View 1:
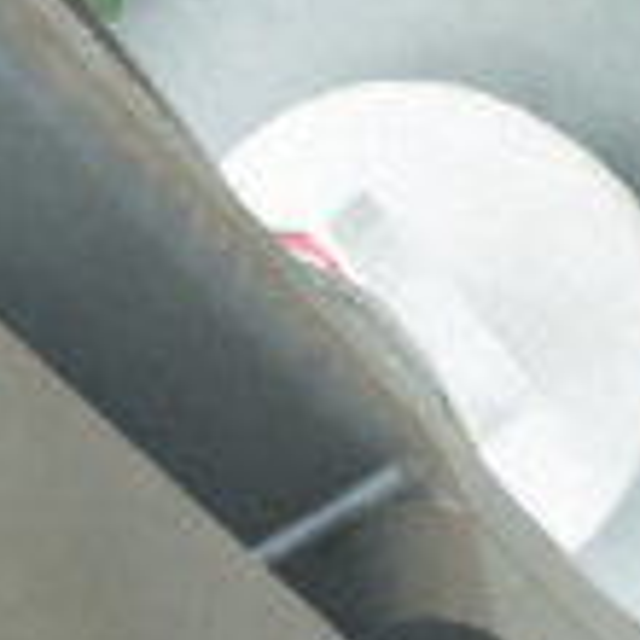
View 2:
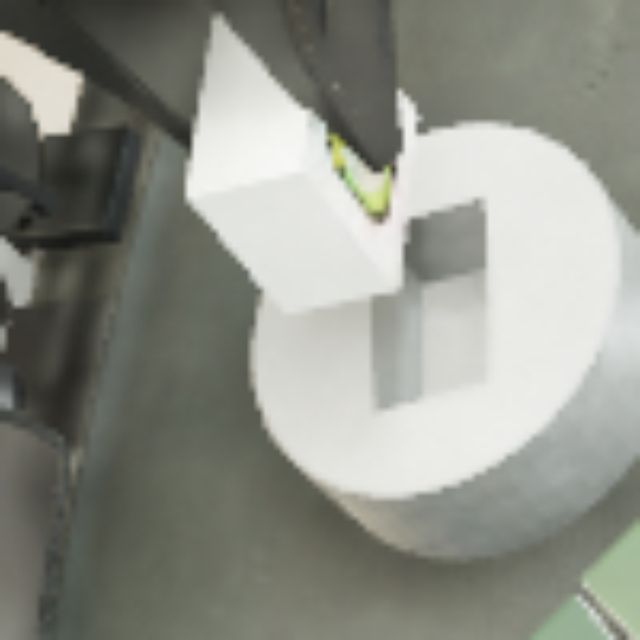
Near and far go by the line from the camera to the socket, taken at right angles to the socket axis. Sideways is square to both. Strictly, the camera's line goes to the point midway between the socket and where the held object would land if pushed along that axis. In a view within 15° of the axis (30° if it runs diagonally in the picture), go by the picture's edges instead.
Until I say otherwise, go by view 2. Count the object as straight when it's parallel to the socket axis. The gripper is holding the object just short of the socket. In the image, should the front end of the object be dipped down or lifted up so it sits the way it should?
up
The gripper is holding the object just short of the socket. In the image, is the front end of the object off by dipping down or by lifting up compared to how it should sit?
down
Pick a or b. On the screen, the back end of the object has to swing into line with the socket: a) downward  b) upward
a
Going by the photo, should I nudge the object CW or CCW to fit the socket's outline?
Nudge it 3.7° CCW.
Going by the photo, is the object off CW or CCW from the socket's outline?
It's off 3.7° CW.
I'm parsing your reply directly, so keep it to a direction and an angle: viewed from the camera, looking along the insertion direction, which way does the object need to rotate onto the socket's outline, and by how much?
counterclockwise 3.7°
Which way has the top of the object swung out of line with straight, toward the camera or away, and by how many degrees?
Away from the camera, 2.6°
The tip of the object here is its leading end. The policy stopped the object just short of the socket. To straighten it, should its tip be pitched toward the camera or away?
Its tip should be pitched away from the camera.
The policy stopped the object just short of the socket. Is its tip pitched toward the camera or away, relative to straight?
Its tip is pitched toward the camera.
